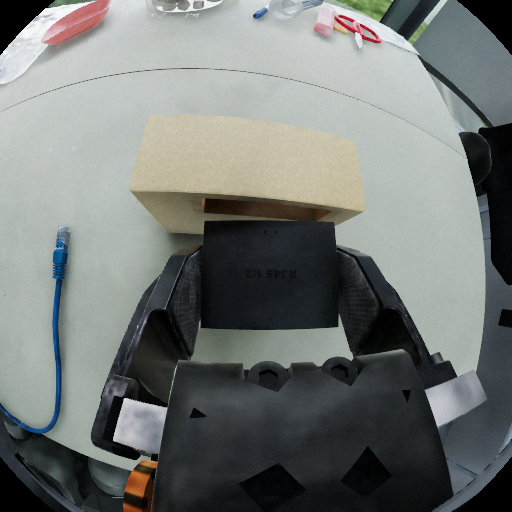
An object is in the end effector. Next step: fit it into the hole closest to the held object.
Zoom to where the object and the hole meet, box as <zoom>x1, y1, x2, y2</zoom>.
<zoom>130, 150, 360, 380</zoom>
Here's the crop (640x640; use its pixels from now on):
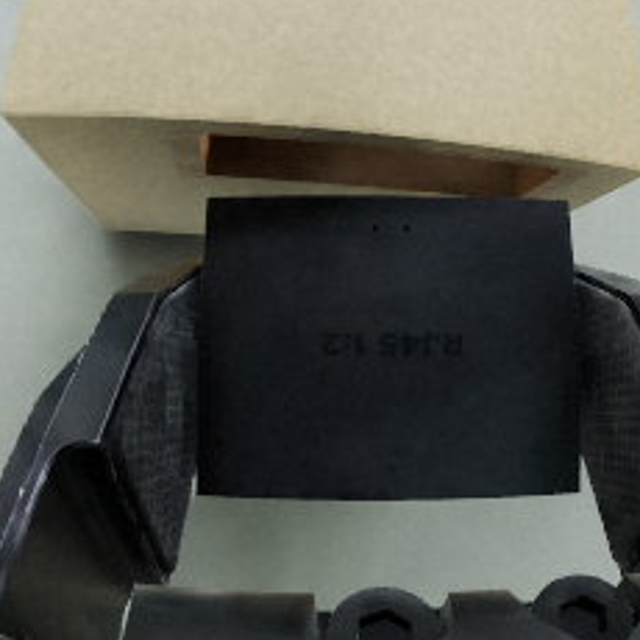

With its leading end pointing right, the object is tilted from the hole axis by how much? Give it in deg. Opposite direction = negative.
-2

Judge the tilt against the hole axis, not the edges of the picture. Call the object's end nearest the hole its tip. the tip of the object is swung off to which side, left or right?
left

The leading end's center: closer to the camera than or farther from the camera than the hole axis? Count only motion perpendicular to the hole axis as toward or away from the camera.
Farther

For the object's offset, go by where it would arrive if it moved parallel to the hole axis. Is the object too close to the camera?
No.

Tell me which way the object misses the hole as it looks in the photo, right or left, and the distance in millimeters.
Right, 1.7 millimeters

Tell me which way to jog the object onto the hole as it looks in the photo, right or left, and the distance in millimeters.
Left, 1.7 millimeters

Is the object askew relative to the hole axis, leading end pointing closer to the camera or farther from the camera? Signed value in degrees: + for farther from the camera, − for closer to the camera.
3

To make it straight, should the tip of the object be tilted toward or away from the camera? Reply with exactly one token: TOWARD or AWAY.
TOWARD

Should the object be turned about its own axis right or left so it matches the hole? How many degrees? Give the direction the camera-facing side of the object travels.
10° right

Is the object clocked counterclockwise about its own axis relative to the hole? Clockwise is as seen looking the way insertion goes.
Yes
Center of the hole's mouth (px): (378, 169)
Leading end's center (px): (387, 214)
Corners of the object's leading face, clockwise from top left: (205, 196), (570, 199), (537, 233), (229, 231)
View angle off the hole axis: 71°
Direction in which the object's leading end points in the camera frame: [0.01, -0.98, 0.19]
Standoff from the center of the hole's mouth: 6.8 mm
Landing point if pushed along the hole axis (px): (388, 174)
